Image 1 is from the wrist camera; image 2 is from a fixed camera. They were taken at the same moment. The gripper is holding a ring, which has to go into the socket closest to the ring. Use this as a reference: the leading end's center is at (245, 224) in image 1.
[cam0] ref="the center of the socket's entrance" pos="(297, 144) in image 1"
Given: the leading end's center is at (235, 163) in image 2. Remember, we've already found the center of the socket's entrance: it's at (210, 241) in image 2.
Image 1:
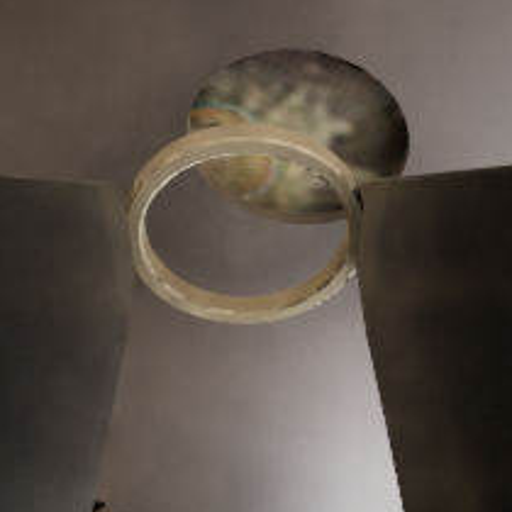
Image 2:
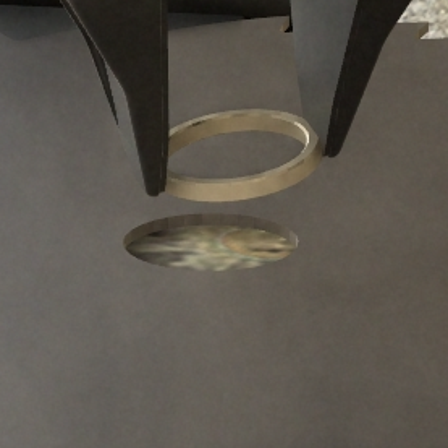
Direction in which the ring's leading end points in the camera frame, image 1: [0.01, -0.49, 0.87]
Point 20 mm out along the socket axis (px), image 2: (209, 131)
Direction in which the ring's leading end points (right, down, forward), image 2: [0.13, 0.91, 0.39]
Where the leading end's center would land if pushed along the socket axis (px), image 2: (236, 233)
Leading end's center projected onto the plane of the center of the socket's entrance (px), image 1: (257, 159)
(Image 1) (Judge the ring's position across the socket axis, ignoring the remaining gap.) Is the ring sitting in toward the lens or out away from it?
out
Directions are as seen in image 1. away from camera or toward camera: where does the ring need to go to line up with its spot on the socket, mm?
toward camera, 3.8 mm
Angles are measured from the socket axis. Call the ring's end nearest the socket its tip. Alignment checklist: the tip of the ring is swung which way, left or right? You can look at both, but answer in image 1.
left
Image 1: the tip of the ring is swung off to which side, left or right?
left
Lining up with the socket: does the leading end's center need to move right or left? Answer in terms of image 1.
Right
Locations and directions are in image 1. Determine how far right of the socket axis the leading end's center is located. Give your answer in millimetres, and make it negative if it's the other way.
-5.0
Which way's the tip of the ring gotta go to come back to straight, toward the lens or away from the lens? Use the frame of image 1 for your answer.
Toward
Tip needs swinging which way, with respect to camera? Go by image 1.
Toward the camera.
